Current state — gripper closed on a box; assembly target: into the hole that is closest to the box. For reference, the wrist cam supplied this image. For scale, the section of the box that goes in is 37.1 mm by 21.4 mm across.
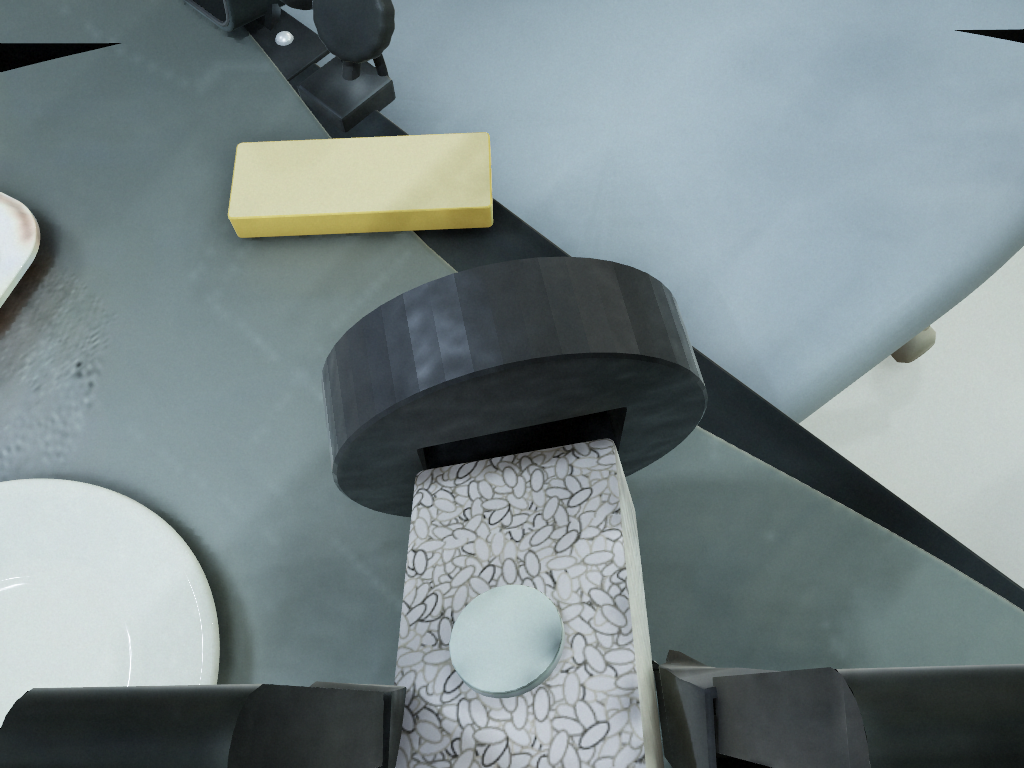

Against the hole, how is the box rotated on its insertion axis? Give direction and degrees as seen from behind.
Anticlockwise 12°
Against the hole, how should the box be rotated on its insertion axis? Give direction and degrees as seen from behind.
Clockwise 12°
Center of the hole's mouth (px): [523, 451]
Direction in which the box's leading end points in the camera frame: [0.00, -0.72, 0.70]
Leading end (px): [527, 488]
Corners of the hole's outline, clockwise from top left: [416, 449], [627, 406], [618, 453], [430, 491]
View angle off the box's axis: 53°
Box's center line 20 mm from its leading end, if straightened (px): [550, 592]
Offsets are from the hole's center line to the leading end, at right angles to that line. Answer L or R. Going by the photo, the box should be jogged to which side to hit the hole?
R
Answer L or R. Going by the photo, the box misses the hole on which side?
L
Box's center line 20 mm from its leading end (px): [528, 581]
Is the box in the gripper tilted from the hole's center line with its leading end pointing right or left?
Right
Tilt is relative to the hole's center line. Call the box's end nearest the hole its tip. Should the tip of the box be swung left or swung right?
It should be swung left.
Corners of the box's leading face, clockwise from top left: [414, 470], [613, 435], [634, 505], [451, 534]
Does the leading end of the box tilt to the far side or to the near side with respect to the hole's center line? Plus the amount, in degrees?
19° to the far side
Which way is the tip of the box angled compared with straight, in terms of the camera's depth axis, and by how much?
Away from the camera, 19°
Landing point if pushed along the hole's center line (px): [520, 457]
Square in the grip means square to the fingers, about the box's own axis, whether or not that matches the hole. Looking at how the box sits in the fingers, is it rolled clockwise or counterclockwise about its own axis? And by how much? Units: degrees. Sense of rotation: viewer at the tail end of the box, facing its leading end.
14° counterclockwise
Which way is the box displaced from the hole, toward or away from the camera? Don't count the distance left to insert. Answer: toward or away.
away
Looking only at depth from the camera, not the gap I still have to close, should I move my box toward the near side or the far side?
Toward the near side.
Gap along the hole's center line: 6 mm
